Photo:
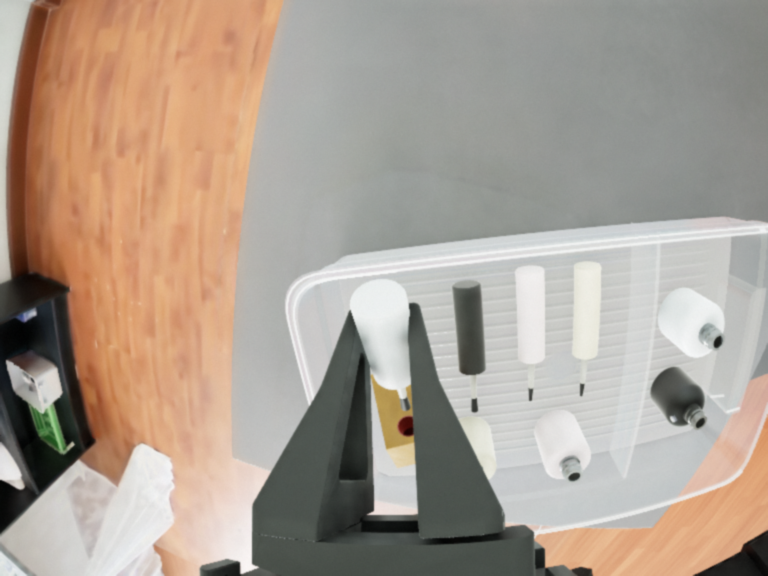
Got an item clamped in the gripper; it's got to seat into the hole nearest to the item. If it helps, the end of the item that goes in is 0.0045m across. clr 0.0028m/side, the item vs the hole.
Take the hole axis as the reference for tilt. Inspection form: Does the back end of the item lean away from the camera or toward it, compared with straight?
The back end leans 5° away from the camera.
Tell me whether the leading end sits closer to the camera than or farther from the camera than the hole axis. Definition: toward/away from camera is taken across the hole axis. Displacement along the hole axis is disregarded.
Farther
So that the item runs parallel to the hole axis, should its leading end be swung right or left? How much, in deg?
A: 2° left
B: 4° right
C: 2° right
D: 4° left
C
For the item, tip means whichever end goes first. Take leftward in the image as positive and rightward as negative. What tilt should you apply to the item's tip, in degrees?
-2°
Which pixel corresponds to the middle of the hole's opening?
(408,426)
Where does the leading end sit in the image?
(405,406)
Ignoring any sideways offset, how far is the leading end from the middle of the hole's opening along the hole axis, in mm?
17.5 mm
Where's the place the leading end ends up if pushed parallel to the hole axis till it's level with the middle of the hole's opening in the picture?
(410,420)
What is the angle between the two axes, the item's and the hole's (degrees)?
5
